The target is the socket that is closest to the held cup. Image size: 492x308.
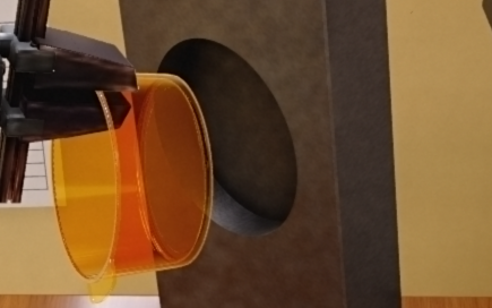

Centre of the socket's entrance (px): (221, 138)
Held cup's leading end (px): (175, 170)
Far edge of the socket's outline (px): (169, 163)
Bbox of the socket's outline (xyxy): [153, 38, 296, 236]
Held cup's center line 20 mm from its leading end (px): (129, 173)
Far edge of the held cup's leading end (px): (143, 190)
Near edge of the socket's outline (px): (281, 110)
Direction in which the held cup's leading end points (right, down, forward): [0.94, -0.06, 0.35]
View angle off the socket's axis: 54°
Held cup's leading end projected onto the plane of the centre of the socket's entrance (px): (213, 152)
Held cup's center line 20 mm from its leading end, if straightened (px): (137, 188)
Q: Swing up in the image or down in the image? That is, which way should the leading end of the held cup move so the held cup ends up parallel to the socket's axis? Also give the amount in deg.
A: 20° up
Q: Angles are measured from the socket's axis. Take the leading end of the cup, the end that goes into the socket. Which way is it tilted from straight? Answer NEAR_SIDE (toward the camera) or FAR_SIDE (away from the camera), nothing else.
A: NEAR_SIDE
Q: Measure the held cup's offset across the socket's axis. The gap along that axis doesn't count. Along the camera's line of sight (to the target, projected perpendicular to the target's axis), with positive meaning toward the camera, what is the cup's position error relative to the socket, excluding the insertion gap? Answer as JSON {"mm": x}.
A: {"mm": -8.9}
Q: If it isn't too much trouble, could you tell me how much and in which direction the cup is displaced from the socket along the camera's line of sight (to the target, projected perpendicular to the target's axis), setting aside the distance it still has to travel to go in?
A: 8.9 mm away from the camera
